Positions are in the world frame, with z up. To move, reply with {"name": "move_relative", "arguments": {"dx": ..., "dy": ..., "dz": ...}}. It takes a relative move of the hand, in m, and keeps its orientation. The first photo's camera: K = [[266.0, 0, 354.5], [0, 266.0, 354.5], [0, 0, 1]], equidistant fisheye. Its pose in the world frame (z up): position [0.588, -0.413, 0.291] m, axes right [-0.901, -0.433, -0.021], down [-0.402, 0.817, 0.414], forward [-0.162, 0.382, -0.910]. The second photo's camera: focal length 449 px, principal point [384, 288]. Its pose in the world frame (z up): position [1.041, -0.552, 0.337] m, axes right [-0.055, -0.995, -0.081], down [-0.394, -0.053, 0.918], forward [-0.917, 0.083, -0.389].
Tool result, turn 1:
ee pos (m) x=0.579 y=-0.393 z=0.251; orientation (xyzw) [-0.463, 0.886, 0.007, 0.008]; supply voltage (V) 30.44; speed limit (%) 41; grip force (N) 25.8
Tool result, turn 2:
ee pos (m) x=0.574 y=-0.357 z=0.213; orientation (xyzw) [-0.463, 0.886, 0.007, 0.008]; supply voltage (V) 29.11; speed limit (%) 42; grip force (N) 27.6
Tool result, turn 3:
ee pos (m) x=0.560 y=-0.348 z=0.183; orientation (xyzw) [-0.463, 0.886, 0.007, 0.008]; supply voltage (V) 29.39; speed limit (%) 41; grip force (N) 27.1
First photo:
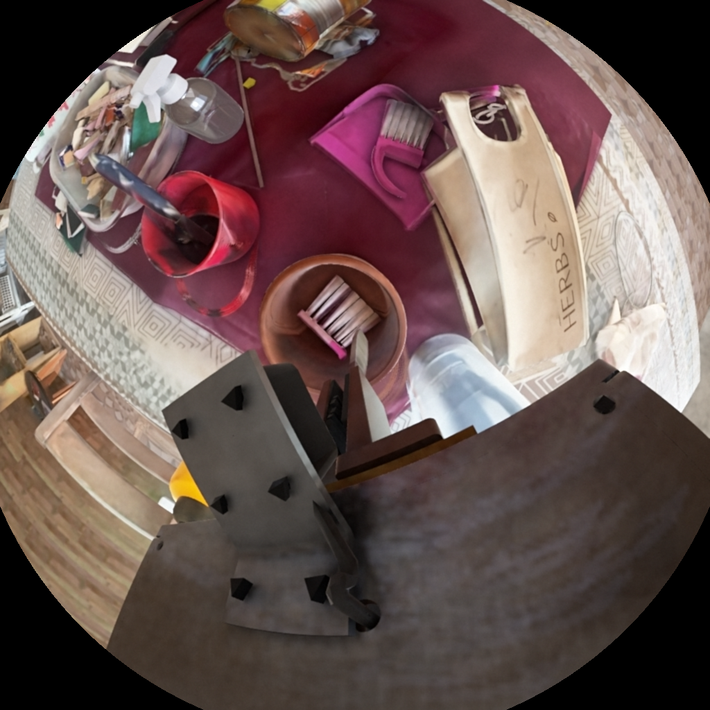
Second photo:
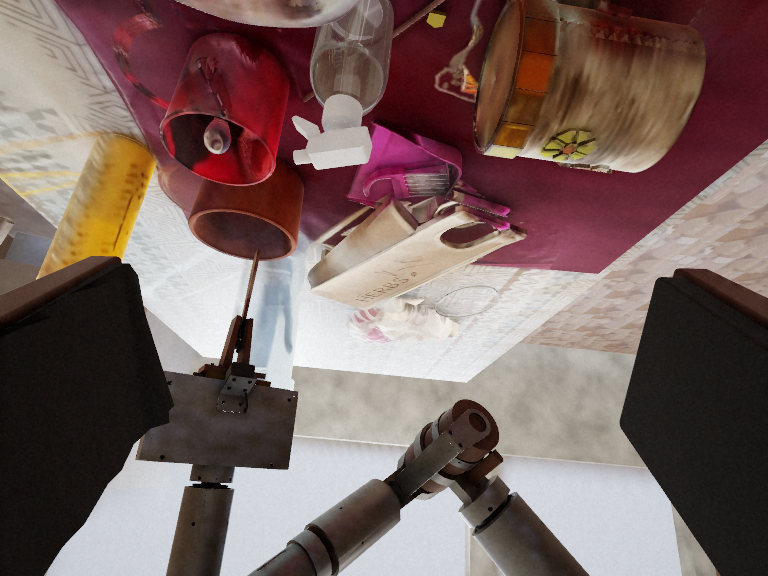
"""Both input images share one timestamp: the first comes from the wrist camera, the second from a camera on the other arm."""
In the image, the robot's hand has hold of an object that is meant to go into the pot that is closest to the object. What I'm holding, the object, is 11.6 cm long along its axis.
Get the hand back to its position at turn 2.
{"name": "move_relative", "arguments": {"dx": 0.014, "dy": -0.009, "dz": 0.030}}

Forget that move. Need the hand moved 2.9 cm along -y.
{"name": "move_relative", "arguments": {"dx": 0.000, "dy": -0.029, "dz": 0.000}}
